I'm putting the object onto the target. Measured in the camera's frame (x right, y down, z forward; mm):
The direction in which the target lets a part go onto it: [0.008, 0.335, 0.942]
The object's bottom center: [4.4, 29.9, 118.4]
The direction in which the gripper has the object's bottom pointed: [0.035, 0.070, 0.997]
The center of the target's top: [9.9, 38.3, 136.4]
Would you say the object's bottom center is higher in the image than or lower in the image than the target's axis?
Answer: higher
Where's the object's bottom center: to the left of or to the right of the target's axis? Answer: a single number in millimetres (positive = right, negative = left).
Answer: -5.4
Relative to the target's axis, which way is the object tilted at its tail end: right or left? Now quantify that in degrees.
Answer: 2 degrees left
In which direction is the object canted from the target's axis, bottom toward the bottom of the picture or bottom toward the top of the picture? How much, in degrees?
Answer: 16 degrees up
